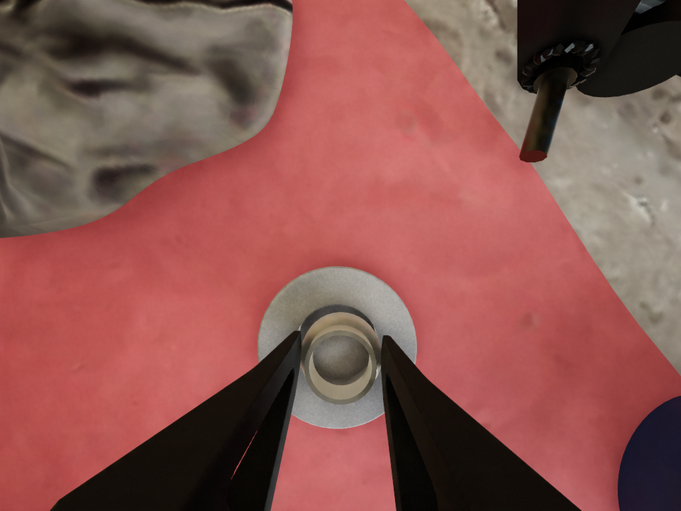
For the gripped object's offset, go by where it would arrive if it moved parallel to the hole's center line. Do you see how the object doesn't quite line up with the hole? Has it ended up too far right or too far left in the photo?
It's ended up too far right.
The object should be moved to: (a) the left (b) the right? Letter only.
a
